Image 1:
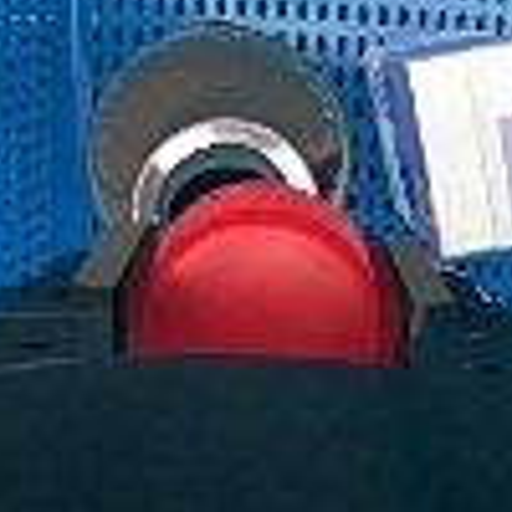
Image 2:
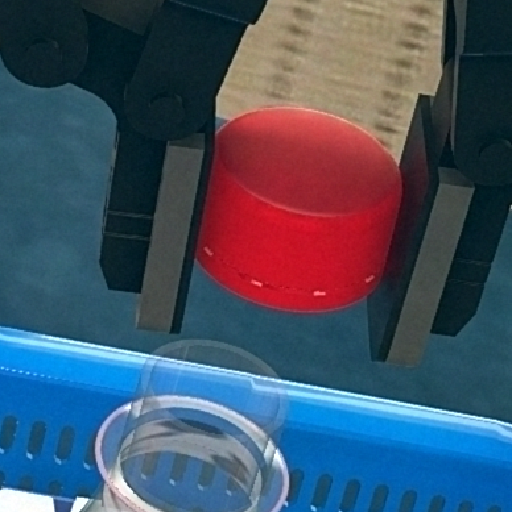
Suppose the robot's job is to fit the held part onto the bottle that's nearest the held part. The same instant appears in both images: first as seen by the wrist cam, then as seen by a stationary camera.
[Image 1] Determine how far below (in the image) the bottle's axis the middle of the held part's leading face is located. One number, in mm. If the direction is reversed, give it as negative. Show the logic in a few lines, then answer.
Leading end at [261, 291], bottle at [228, 231]
Gap along the axis ≈ 31.9 mm
Pushed straight on, it lands at [250, 241]
Its miss has a component of 9.6 px down in the image
Scale that way ≈ 5.98 px/mm
Offset = 9.6 / 5.98 = 1.6 mm
=> +1.6

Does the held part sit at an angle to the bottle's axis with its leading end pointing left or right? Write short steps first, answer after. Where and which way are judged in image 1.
Leading end at [261, 291]
10 mm back along its center line: [261, 313]
If it were straight, that would be at [266, 311]
The difference has a component of 4.4 px left
At about 7.81 px/mm, that's 4.4 / 7.81 = 0.6 mm
Its tail end leans asin(0.6 / 10) = 3° that way, so its leading end points right
=> Right

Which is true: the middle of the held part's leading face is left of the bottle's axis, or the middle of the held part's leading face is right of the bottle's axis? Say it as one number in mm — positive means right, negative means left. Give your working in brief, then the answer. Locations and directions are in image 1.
Leading end at [261, 291], bottle at [228, 231]
Gap along the axis ≈ 31.9 mm
Pushed straight on, it lands at [250, 241]
Its miss has a component of 22.4 px right
Scale that way ≈ 6.12 px/mm
Offset = 22.4 / 6.12 = 3.7 mm
=> +3.7

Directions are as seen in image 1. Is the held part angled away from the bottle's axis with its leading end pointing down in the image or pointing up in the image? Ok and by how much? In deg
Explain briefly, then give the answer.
Leading end at [261, 291]
10 mm back along its center line: [261, 313]
If it were straight, that would be at [266, 311]
The difference has a component of 1.9 px down in the image
At about 7.52 px/mm, that's 1.9 / 7.52 = 0.3 mm
Its tail end leans asin(0.3 / 10) = 2° that way, so its leading end points up in the image
=> 2° up
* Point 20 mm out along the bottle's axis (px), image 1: [232, 259]
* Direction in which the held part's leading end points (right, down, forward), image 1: [0.07, -0.35, 0.94]
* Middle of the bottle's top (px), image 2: [215, 389]
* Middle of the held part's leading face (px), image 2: [285, 247]
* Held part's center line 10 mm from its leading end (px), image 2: [298, 196]
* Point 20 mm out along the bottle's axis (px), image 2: [244, 295]
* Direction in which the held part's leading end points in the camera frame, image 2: [-0.14, 0.79, 0.60]
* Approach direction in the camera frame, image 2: [-0.19, 0.79, 0.58]
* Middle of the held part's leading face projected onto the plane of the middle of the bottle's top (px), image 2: [237, 399]

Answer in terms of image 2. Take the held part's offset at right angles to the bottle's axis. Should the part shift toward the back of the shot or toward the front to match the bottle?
Toward the back

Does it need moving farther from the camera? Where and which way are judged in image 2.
Yes.
